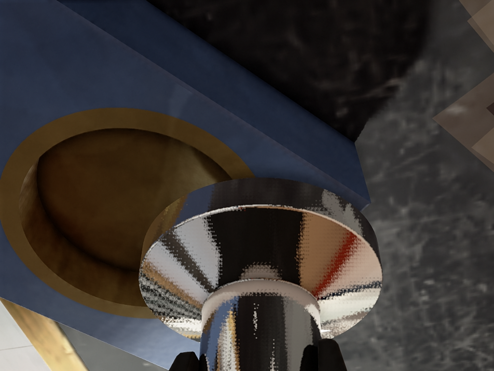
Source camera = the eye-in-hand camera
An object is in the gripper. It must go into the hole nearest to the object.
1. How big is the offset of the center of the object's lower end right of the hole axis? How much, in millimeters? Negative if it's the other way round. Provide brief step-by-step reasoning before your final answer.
Leading end at (260, 262), hole at (136, 228)
Gap along the axis ≈ 17.0 mm
Pushed straight in, it lands at (259, 218)
Its miss has a component of 120.9 px right
Scale that way ≈ 3.71 px/mm
Offset = 120.9 / 3.71 = 32.6 mm
Final answer: 32.6
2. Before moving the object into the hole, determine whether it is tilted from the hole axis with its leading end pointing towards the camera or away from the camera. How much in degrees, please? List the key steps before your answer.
If it were straight, the object would be seen about 44° from end-on
It's seen about 52° from end-on
Its tail end leans 52 - 44 = 8° away from the camera, so its leading end points towards the camera
Final answer: Towards, 8 deg
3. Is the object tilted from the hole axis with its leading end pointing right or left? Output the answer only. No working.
Left
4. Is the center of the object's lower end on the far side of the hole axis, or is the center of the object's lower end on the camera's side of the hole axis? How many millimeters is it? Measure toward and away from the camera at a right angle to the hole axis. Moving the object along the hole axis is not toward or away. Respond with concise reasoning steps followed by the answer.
Leading end at (260, 262), hole at (136, 228)
Gap along the axis ≈ 17.0 mm
Pushed straight in, it lands at (259, 218)
Its miss has a component of 26.2 px towards the camera
Scale that way ≈ 2.85 px/mm
Offset = 26.2 / 2.85 = 9.2 mm
Final answer: Camera's side, 9.2 mm
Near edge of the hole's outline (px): (141, 129)
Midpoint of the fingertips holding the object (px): (261, 359)
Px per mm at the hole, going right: 3.7
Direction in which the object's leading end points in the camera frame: [0.01, -0.69, 0.73]
